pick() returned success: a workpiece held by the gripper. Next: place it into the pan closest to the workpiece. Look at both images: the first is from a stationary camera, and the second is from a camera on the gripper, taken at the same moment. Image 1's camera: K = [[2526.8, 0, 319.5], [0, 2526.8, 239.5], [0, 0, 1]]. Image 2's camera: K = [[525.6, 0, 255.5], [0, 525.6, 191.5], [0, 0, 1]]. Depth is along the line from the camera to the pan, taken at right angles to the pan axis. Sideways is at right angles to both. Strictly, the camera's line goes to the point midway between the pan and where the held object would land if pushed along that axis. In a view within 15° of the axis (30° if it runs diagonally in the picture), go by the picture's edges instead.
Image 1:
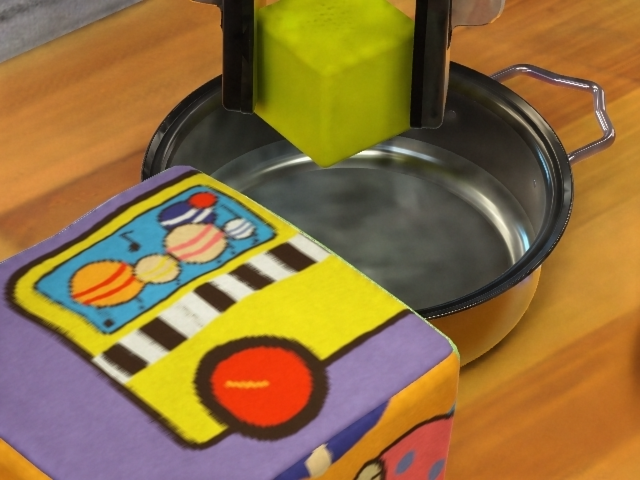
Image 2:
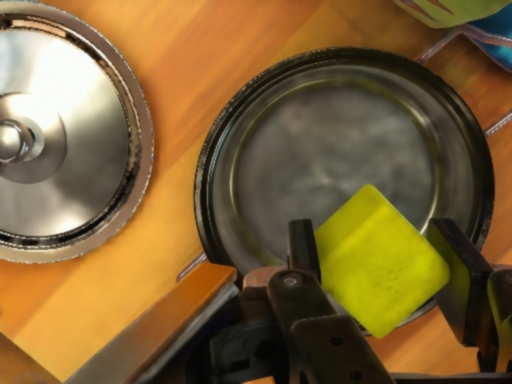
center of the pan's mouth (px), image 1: x=357, y=176
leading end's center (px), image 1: x=334, y=119
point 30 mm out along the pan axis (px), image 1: x=360, y=73
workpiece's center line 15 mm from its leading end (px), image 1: x=335, y=68
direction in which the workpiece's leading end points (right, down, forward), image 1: [-0.01, 0.76, 0.65]
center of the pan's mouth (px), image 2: x=342, y=201
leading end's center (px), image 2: x=365, y=241
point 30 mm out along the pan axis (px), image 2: x=356, y=226
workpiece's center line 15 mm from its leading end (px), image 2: x=373, y=257
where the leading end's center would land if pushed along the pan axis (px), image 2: x=362, y=235
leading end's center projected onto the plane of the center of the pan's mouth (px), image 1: x=334, y=141
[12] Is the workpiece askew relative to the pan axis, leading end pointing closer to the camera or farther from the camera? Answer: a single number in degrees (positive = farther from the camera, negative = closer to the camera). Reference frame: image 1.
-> -1
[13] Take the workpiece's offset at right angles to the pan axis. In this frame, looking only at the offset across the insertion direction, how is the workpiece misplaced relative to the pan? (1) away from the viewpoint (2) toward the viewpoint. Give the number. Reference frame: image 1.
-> 1
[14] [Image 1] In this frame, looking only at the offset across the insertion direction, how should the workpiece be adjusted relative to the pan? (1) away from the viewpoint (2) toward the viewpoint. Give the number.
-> 2
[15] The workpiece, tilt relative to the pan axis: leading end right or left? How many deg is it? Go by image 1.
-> 0°
